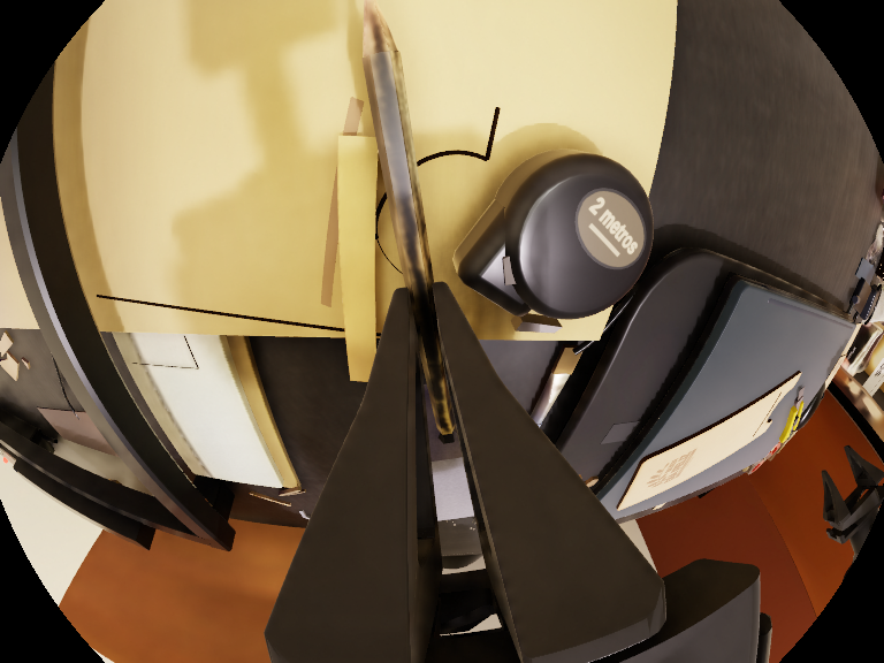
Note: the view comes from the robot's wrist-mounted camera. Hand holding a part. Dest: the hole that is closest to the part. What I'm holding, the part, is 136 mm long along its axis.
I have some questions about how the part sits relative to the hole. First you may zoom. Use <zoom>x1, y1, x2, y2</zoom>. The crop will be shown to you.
<zoom>380, 360, 500, 480</zoom>
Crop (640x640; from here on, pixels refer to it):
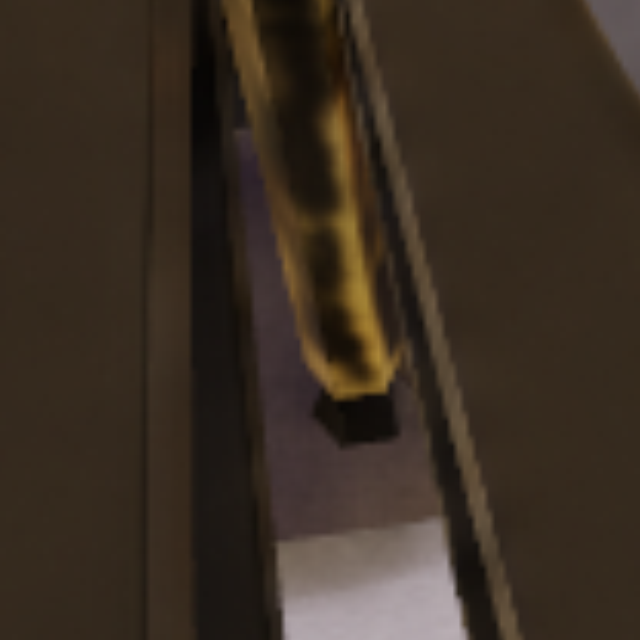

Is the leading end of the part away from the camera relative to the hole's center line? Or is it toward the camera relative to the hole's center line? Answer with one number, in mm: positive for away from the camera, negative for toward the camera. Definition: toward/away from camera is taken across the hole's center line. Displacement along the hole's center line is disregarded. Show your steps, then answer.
Leading end at (355, 359), hole at (364, 404)
Gap along the axis ≈ 3.6 mm
Pushed straight in, it lands at (360, 388)
Its miss has a component of 16.9 px away from the camera
Scale that way ≈ 10.52 px/mm
Offset = 16.9 / 10.52 = 1.6 mm
=> 1.6

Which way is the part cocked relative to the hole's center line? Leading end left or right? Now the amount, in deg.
0°

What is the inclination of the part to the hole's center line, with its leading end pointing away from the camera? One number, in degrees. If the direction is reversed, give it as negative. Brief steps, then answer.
If it were straight, the part would be seen about 38° from end-on
It's seen about 31° from end-on
Its tail end leans 38 - 31 = 7° toward the camera, so its leading end points away from the camera
=> 7
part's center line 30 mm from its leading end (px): (307, 106)
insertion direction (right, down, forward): [0.12, 0.81, 0.57]
